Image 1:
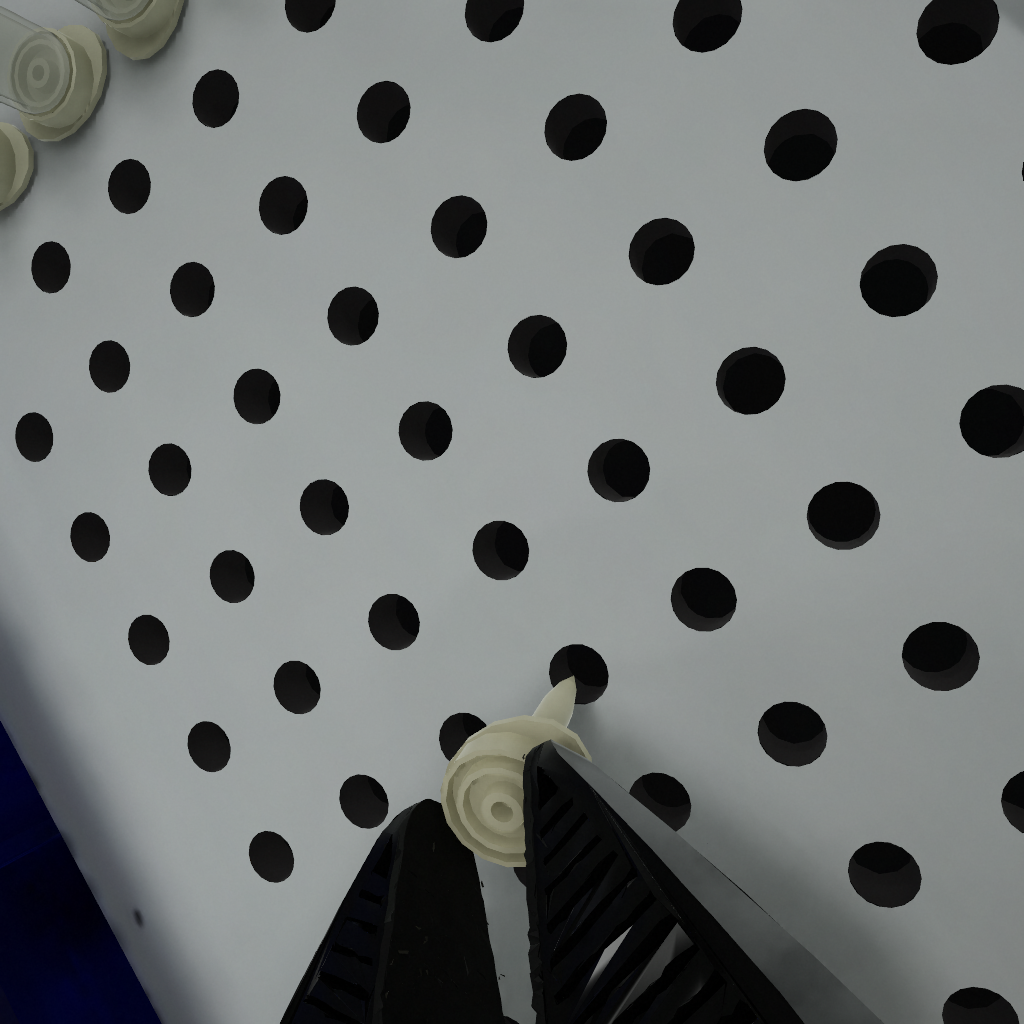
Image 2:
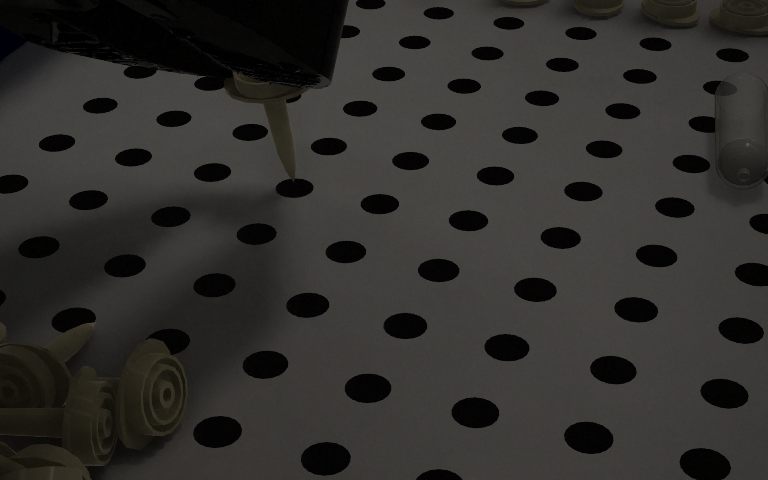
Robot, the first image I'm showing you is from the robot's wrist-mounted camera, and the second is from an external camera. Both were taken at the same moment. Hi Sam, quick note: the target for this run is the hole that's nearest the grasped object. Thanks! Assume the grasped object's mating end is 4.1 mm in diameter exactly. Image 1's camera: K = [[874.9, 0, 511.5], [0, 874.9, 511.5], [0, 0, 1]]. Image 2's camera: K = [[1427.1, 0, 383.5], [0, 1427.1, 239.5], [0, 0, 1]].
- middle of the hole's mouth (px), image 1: (578,674)
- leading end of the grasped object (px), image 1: (574,675)
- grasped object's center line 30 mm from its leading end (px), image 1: (521,774)
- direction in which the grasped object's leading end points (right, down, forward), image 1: [0.30, -0.27, 0.92]
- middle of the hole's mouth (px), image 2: (294,188)
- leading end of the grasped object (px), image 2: (294,182)
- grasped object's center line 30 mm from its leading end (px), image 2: (271,91)
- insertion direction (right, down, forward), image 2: [0.01, 0.84, 0.54]
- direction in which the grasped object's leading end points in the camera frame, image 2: [0.15, 0.75, 0.64]
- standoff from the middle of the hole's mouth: 1.4 mm
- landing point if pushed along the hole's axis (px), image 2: (294,187)
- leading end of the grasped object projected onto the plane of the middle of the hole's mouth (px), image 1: (576,673)
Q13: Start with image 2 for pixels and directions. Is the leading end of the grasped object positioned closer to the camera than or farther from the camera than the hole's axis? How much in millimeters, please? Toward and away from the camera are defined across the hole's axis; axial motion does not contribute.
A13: farther, 0.4 mm
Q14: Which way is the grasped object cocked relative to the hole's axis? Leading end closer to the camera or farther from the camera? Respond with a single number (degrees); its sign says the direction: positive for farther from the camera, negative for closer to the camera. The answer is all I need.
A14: 7
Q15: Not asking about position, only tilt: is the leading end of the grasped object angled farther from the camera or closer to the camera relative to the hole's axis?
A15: farther
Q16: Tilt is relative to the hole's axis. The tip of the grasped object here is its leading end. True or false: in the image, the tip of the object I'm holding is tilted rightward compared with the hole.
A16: True
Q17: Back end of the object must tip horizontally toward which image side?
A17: Right
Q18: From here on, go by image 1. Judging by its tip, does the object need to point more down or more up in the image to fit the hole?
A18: down
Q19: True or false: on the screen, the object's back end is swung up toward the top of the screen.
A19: False
